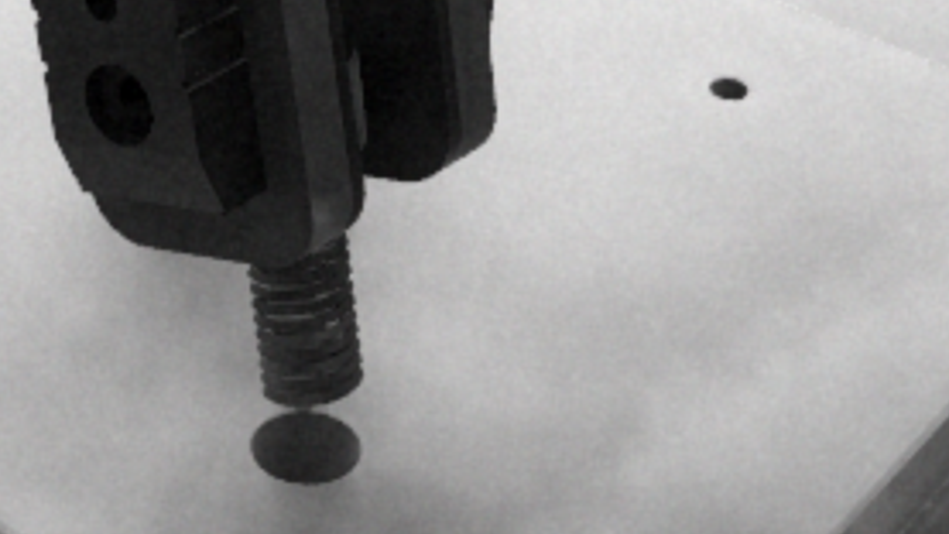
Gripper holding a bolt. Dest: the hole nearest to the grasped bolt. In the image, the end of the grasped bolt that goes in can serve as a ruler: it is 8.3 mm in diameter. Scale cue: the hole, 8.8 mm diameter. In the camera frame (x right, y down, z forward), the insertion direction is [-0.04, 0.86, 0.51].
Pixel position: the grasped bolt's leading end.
x=313, y=386
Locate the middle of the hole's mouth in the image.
x=306, y=446
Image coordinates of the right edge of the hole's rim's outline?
x=360, y=449
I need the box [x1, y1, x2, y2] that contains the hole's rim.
[252, 411, 360, 482]
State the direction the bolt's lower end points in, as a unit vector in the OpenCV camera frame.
[0.11, 0.96, 0.27]
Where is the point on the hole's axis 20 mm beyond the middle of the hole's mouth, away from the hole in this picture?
x=316, y=250
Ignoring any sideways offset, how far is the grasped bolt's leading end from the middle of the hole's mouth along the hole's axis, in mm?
6.5 mm
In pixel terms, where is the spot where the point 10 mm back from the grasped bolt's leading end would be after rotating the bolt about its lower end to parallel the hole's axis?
x=318, y=287
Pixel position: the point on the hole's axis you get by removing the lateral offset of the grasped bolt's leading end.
x=309, y=384
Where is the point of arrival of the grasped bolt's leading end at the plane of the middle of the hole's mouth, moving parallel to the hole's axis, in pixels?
x=310, y=448
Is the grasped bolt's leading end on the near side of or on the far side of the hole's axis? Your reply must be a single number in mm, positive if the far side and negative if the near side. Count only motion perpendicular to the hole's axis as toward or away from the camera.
-0.2
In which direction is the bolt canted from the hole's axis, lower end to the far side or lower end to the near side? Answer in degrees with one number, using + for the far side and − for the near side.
-14
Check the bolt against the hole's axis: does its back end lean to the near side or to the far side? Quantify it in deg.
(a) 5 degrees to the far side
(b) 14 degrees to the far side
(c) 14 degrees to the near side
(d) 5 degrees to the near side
b
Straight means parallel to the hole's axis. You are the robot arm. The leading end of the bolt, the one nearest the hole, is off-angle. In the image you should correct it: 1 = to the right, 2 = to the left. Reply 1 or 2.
2
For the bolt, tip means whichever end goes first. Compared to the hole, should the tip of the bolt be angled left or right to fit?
Left.
